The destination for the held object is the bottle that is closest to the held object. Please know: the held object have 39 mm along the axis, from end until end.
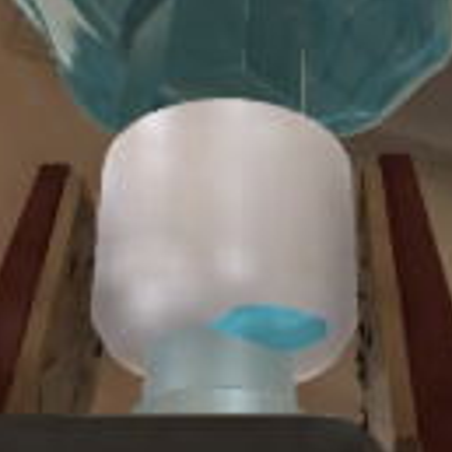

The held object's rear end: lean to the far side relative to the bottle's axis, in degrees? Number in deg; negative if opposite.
13
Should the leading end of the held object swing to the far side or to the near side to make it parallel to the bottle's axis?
Far side
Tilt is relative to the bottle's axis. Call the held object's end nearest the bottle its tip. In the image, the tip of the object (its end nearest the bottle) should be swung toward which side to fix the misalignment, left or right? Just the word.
right
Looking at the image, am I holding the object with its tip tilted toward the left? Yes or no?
Yes
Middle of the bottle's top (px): x=212, y=142
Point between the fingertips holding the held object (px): x=227, y=238
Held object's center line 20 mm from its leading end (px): x=223, y=321
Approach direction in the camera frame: [0.08, -0.70, 0.71]
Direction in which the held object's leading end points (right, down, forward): [0.04, -0.85, 0.53]
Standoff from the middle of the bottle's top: 7.5 mm
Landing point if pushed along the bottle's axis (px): x=229, y=142
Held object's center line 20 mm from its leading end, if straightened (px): x=217, y=297
